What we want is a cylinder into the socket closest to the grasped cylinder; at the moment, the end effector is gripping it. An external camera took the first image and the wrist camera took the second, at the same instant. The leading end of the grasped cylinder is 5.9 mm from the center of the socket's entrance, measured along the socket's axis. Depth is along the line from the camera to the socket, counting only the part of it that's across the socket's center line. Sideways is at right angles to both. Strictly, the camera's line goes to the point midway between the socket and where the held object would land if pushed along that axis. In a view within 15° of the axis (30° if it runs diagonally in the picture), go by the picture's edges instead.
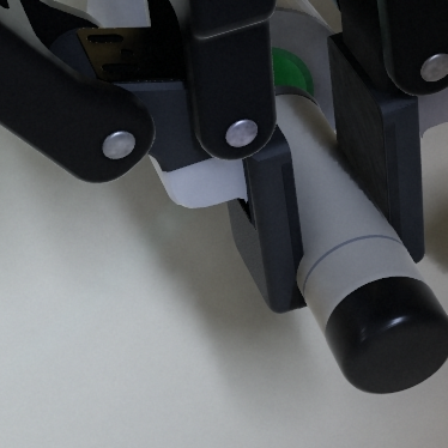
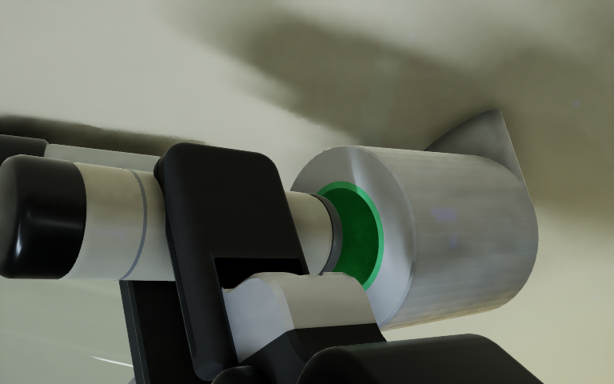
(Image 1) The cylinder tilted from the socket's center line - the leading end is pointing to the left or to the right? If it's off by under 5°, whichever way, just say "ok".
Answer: ok
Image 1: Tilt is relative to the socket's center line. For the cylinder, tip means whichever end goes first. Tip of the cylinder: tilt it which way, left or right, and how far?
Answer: 3° to the left
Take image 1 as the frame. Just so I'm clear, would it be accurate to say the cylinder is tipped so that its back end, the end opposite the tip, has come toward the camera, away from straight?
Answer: No
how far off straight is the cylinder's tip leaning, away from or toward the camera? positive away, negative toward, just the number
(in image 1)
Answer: -4°
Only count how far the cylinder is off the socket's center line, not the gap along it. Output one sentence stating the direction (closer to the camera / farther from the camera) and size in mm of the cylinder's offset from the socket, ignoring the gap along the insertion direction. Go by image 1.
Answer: The cylinder is 1.7 mm farther from the camera.
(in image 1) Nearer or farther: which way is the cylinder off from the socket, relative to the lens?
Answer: Farther
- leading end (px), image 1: (270, 124)
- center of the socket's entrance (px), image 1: (251, 105)
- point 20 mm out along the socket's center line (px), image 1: (290, 163)
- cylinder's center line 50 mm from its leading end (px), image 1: (376, 313)
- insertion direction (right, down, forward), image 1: [-0.21, -0.59, 0.78]
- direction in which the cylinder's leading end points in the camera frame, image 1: [-0.19, -0.66, 0.72]
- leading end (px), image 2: (313, 238)
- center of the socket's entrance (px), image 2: (340, 240)
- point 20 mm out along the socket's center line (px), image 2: (263, 243)
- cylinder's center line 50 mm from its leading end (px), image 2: (69, 220)
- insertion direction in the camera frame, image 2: [0.75, 0.01, 0.66]
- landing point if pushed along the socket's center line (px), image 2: (333, 237)
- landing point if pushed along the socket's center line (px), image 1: (259, 108)
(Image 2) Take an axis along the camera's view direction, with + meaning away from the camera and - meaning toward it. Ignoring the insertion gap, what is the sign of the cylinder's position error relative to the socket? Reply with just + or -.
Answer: +
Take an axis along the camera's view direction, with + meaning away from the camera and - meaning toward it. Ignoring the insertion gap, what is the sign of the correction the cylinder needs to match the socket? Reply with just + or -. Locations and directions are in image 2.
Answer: -
